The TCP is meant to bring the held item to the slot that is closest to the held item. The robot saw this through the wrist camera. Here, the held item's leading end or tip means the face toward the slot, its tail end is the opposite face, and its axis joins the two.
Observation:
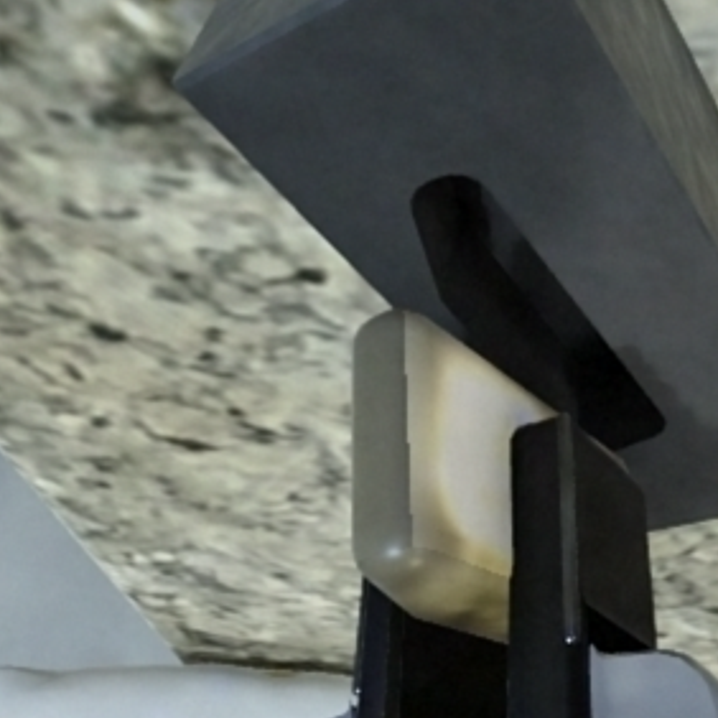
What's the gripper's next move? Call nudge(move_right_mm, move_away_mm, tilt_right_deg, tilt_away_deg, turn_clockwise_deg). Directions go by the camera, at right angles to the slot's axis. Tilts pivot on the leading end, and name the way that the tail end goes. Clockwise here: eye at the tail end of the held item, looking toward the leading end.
nudge(4.3, -0.7, -12, -7, 0)

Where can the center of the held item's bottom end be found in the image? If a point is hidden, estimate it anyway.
x=492, y=408

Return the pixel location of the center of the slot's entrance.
x=535, y=338

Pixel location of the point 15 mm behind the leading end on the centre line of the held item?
x=502, y=522

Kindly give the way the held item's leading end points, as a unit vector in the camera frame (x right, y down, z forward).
[-0.11, -0.85, 0.51]

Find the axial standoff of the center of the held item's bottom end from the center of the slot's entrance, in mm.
11.6

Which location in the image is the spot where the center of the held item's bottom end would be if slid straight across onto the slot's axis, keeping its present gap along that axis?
x=527, y=409

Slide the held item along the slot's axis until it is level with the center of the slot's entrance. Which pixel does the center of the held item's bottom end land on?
x=503, y=337
